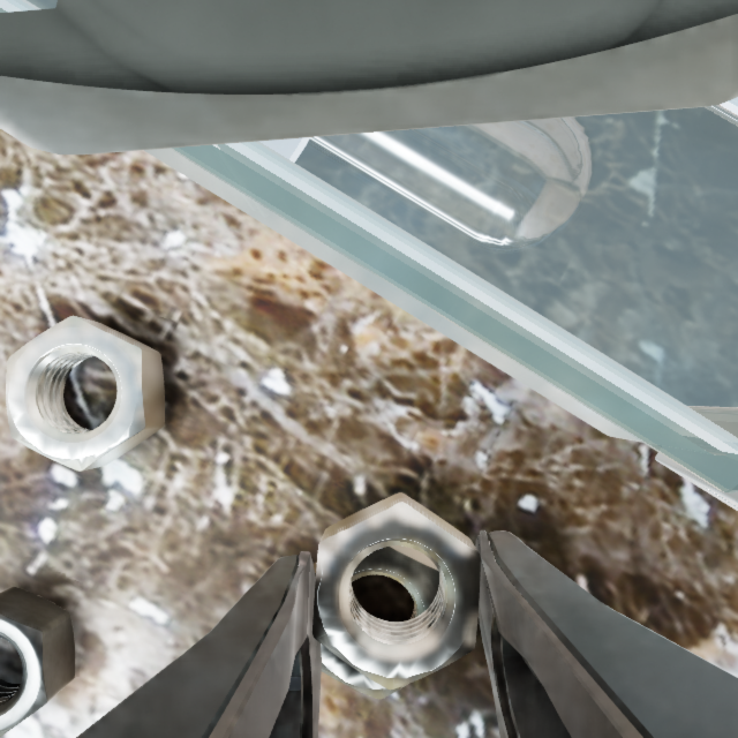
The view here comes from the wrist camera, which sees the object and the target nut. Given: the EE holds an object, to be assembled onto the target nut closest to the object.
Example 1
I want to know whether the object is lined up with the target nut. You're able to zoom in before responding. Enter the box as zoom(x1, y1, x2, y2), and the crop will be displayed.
zoom(240, 338, 640, 738)
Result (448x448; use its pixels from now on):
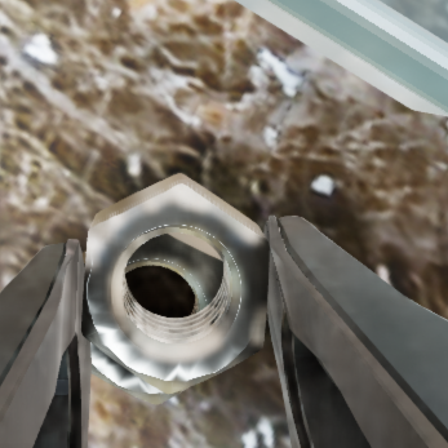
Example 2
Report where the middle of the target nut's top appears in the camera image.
(151, 315)
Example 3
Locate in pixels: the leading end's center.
(173, 265)
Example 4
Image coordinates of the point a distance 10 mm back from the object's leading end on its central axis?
(175, 285)
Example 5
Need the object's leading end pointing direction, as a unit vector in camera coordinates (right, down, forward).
[0.02, 0.04, 1.00]
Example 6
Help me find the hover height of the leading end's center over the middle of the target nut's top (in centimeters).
0.3 cm
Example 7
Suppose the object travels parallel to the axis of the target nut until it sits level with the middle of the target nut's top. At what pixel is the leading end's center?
(173, 259)
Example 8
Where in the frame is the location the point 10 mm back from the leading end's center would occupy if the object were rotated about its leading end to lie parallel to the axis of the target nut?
(174, 285)
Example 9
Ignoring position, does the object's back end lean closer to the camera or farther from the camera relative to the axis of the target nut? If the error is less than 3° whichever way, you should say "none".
none
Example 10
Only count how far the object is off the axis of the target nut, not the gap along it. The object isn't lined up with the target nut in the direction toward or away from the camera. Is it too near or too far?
Too near
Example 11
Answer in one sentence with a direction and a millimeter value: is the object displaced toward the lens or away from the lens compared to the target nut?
It is displaced 8 mm toward the lens.
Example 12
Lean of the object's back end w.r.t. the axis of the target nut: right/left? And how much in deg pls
right, 0.3°
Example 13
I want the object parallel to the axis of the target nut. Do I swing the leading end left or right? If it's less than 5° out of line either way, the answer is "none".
none
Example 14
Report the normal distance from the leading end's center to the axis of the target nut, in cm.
0.9 cm
